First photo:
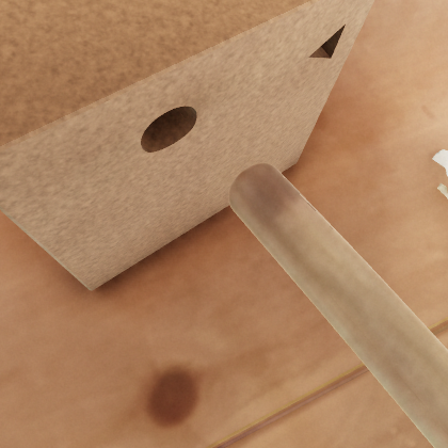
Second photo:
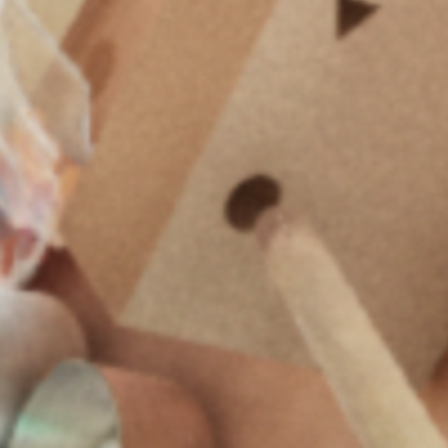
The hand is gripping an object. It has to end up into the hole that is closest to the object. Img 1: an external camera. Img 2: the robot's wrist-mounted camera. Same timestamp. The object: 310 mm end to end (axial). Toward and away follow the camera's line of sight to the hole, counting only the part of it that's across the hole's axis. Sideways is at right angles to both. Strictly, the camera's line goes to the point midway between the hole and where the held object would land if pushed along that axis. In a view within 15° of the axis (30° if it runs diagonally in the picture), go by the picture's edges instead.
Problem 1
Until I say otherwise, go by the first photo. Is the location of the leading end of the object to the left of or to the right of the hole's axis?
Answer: right

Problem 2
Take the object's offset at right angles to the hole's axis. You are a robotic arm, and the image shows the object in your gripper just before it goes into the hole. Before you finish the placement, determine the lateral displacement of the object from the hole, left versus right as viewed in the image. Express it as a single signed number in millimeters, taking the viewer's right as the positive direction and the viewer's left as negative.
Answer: +6.1 mm

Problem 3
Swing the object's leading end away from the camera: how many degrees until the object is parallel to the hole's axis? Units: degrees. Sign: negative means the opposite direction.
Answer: -10.0

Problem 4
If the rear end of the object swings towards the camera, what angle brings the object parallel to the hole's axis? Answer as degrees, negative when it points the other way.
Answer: -10.0

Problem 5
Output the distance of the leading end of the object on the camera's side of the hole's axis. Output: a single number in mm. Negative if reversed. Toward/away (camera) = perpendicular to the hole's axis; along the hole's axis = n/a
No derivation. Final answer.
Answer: 4.4

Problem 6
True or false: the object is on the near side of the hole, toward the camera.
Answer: True
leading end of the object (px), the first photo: [245, 178]
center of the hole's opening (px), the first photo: [169, 130]
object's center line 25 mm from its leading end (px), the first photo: [331, 274]
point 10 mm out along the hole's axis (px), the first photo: [197, 166]
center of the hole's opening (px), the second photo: [253, 203]
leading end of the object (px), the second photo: [276, 225]
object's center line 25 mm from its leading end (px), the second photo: [310, 283]
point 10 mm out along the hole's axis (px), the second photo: [273, 226]
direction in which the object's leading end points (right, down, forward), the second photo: [-0.19, -0.45, 0.87]
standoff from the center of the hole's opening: 19.7 mm
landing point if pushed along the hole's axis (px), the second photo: [238, 179]
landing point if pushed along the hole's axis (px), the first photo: [186, 102]
